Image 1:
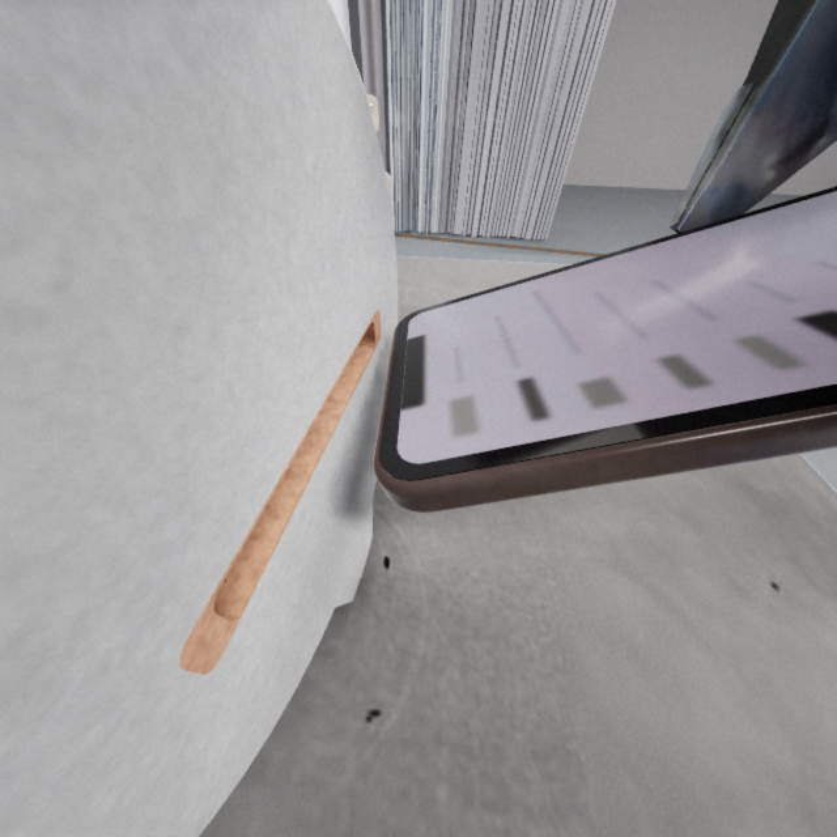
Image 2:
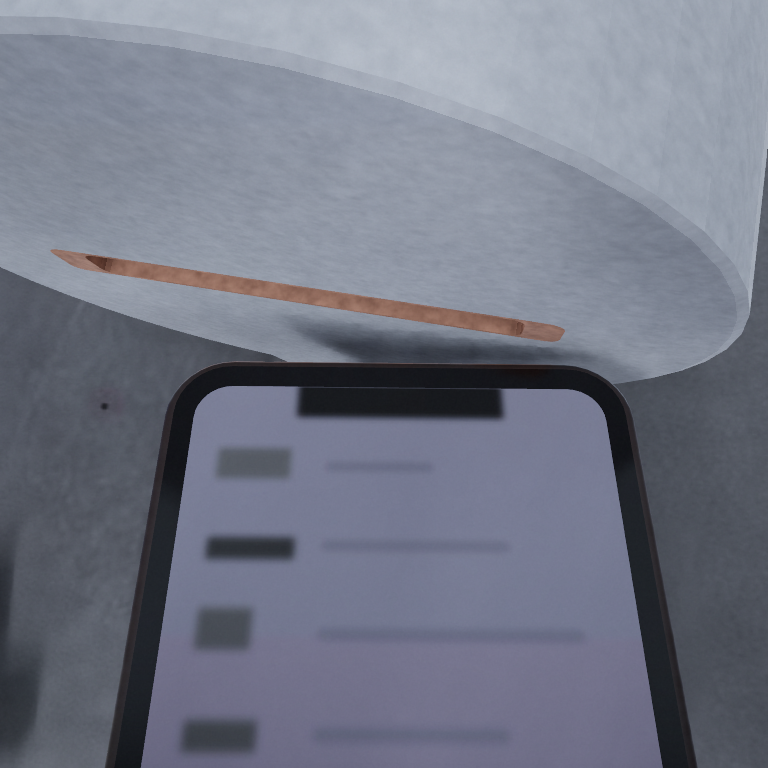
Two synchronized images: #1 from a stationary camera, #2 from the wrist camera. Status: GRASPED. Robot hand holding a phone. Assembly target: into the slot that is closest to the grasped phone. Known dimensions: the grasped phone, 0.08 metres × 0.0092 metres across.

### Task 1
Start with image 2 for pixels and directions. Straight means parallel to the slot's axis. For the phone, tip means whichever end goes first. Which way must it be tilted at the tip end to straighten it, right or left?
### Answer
right
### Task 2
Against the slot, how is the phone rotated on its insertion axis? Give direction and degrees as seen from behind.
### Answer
Clockwise 4°
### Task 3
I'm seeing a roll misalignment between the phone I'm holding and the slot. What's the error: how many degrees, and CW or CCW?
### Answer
4° CW
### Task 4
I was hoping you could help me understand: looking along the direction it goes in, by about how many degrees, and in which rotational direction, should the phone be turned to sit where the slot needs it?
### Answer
4° counterclockwise
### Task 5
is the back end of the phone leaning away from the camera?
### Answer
no
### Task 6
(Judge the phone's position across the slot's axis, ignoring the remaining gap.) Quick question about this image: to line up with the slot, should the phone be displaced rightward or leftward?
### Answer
It should be displaced leftward.
